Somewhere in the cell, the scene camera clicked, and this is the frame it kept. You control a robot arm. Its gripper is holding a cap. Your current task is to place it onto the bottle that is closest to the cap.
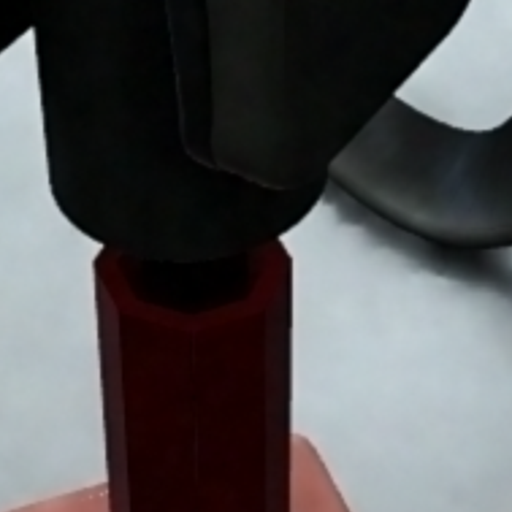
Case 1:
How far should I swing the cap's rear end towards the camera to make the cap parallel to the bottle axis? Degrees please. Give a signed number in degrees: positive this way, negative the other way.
1

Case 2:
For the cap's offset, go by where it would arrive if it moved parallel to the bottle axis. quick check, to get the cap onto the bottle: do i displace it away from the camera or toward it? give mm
away from the camera, 2.8 mm

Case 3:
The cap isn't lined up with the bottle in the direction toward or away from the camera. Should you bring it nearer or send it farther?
Farther
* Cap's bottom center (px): (189, 170)
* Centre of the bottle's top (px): (192, 261)
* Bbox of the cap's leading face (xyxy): [49, 84, 328, 264]
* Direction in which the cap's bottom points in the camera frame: [0.00, 0.78, 0.63]
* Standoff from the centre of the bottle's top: 10.2 mm
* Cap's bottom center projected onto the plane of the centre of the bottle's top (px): (192, 291)
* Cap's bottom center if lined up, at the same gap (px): (189, 140)
